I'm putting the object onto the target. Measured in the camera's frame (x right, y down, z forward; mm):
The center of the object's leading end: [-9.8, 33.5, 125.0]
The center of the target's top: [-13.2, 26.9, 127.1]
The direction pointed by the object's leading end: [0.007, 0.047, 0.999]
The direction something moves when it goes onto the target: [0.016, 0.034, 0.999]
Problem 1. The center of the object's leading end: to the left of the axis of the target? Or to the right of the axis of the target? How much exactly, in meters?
Right, 0.0034 m
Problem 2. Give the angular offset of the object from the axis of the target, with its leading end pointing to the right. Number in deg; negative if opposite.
-1
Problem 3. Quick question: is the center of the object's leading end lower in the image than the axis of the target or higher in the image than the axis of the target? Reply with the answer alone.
Lower
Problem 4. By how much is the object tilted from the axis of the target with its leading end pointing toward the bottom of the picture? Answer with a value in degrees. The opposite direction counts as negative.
1
